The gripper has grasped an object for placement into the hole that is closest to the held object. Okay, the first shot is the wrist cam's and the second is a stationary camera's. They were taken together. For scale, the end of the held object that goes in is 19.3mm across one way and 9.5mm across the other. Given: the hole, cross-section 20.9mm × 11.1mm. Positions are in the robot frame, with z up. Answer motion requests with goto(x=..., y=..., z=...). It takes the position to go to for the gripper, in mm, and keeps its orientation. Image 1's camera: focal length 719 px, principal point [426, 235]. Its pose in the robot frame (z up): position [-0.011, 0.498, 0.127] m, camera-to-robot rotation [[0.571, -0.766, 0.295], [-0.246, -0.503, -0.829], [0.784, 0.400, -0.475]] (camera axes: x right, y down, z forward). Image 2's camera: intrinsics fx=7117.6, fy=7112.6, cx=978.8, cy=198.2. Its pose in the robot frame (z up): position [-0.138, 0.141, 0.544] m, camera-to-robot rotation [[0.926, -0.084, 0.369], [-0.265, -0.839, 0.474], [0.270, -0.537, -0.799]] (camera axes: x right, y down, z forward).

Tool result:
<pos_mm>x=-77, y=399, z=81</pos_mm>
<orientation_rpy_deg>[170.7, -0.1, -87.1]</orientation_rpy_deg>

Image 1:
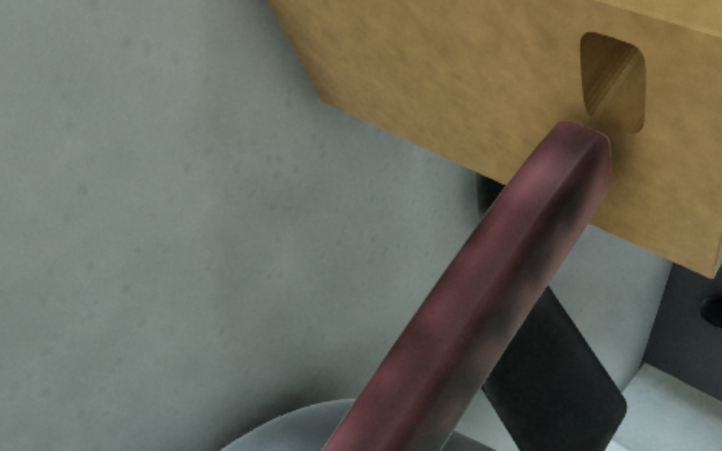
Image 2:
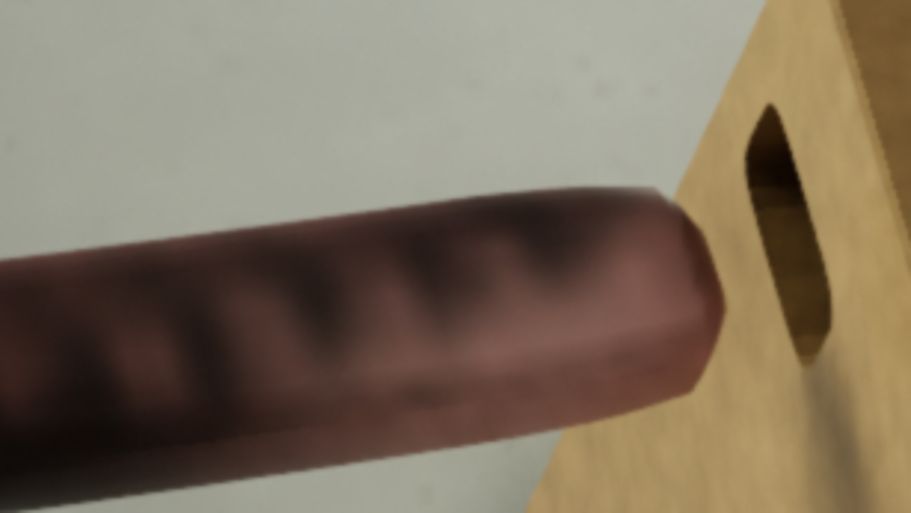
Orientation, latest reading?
[170.7, -0.1, -87.1]
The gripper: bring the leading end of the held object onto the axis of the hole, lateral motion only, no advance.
goto(x=-77, y=403, z=80)
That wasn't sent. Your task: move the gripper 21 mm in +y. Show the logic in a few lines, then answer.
Now at x=-77, y=399, z=81
Move by x=0, y=21, z=0
x: -77 + 0 = -77
y: 399 + 21 = 420
z: 81 + 0 = 81
Answer: goto(x=-77, y=420, z=81)
